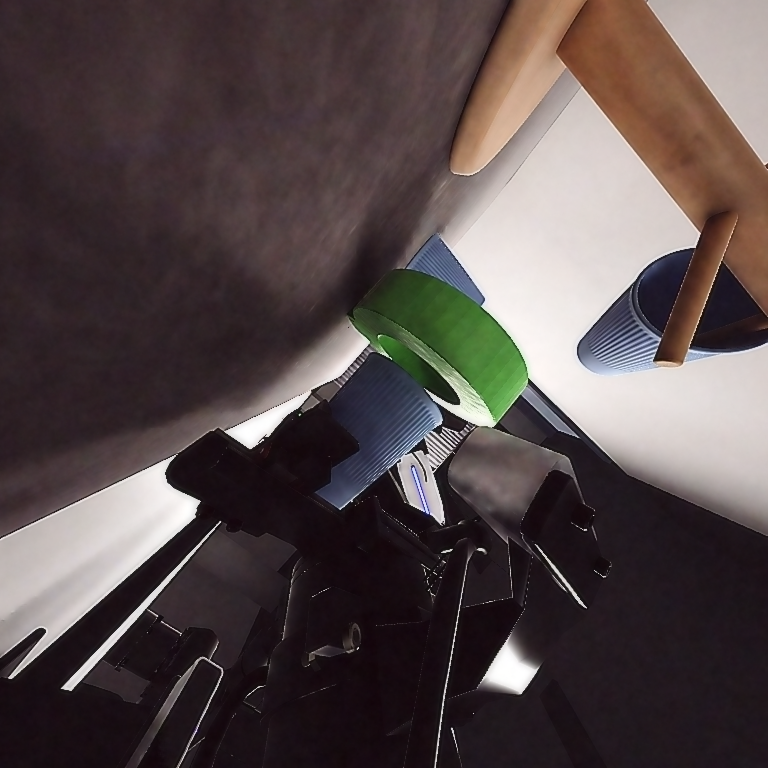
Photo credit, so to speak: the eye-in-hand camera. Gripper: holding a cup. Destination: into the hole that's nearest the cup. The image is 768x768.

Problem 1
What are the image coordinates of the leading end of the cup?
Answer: [403, 388]
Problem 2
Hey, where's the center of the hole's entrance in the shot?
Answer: [416, 371]
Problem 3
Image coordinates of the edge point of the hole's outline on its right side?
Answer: [457, 405]
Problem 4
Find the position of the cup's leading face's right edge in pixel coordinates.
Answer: [439, 423]
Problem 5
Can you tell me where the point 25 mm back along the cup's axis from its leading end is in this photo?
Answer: [383, 409]
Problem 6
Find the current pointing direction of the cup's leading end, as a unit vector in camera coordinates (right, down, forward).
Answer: [0.70, -0.68, 0.21]
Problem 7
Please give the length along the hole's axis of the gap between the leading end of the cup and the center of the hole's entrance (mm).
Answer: 18.8
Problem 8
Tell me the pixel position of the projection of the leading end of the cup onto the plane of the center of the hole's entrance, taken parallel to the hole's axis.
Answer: [418, 372]
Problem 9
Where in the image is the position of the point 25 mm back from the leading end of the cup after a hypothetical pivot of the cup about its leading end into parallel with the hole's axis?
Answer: [384, 411]
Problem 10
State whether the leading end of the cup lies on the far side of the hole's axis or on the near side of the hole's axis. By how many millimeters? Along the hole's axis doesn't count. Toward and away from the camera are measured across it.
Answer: Unclear from this view: somewhere between 7.0 mm to the near side and 11.0 mm to the far side. A closer look or another angle would help.
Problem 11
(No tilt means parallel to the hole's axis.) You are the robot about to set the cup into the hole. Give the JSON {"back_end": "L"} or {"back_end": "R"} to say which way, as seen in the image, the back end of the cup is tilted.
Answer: {"back_end": "L"}
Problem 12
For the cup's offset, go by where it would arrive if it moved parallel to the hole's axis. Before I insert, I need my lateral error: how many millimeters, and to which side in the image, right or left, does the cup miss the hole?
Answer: 1.3 mm, right
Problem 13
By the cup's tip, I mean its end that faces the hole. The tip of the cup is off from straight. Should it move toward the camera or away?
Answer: toward
